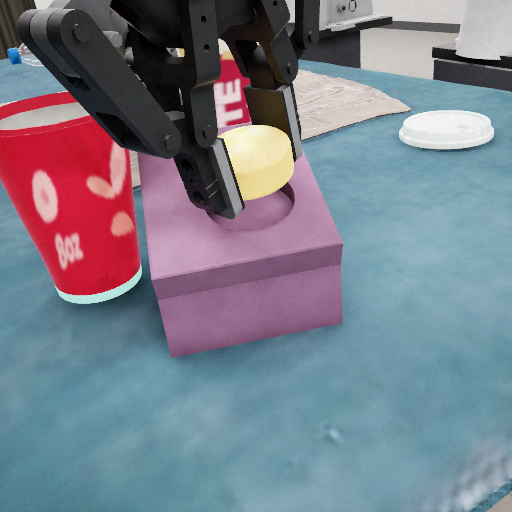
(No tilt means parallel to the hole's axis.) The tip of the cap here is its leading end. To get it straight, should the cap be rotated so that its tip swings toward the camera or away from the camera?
Away from the camera
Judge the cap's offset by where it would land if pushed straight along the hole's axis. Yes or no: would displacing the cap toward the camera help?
No
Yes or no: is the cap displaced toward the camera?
Yes
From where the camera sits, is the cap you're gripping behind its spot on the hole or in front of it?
In front
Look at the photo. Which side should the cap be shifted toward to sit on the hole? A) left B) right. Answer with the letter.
A
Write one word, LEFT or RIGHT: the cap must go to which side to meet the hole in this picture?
LEFT
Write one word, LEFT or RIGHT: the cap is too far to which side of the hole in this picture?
RIGHT
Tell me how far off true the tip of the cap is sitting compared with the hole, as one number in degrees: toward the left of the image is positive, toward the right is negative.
-7°
